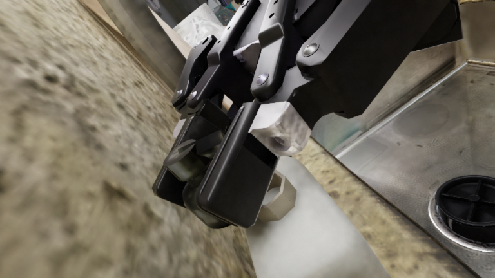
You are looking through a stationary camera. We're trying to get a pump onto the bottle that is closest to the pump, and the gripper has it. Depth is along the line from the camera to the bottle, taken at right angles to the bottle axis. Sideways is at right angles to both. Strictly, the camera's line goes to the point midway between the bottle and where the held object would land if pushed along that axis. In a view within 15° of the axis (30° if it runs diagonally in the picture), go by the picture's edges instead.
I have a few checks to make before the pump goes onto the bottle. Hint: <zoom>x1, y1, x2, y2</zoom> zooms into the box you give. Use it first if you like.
<zoom>150, 88, 340, 278</zoom>
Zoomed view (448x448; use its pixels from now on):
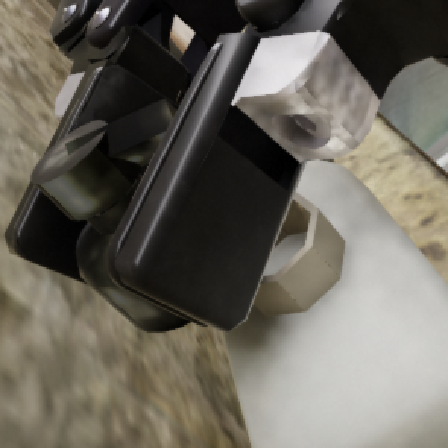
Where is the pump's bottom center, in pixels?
(188, 273)
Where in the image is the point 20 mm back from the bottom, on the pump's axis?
(112, 197)
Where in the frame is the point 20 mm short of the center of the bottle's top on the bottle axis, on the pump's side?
(197, 159)
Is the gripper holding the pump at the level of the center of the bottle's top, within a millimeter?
no
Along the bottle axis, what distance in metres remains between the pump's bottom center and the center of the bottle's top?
0.003 m
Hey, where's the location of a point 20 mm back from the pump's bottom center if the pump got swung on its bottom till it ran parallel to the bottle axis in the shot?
(110, 199)
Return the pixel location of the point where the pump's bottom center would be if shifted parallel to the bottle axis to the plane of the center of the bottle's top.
(198, 283)
